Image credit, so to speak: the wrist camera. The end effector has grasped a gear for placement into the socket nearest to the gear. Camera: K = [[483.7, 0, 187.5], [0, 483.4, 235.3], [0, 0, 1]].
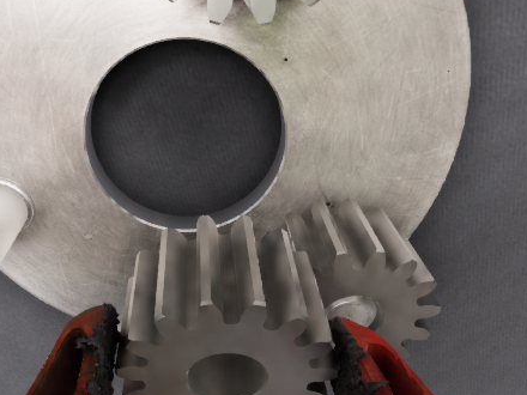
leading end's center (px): x=220, y=288
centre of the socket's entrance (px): x=185, y=145
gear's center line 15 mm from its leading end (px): x=223, y=338
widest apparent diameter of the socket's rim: 202 px
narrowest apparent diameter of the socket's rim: 189 px
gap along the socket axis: 2.75 cm
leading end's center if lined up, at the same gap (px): x=181, y=196
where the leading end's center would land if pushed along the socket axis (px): x=216, y=226
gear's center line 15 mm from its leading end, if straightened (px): x=223, y=334

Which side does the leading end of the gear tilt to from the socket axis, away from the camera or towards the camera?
towards

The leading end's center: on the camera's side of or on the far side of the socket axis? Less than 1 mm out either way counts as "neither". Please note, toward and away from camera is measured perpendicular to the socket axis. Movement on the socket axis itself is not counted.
far side

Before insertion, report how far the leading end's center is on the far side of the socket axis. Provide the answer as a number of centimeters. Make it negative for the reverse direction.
2.41
